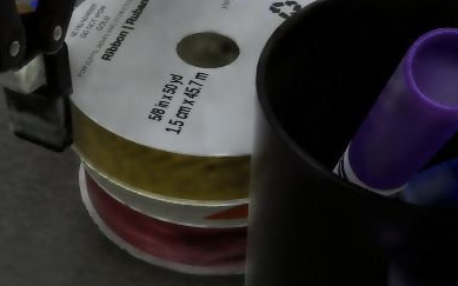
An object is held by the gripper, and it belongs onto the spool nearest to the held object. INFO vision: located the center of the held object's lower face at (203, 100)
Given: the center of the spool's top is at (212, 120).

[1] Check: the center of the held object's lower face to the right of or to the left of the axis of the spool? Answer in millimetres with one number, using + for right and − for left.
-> -3.3
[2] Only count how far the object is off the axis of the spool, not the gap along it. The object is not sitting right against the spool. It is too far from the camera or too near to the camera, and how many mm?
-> Too near to the camera, by 4.6 mm.
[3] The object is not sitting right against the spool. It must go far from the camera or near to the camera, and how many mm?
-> Far from the camera, by 4.6 mm.
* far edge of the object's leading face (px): (206, 15)
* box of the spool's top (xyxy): [74, 37, 355, 225]
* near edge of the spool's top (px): (210, 226)
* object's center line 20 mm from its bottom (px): (207, 52)
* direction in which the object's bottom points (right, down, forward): [0.00, 0.68, 0.73]
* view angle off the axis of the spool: 48.7°
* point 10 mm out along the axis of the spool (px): (213, 99)
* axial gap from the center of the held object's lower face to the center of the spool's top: 13.2 mm
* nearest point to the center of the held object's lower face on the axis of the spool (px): (213, 92)
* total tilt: 2.2°
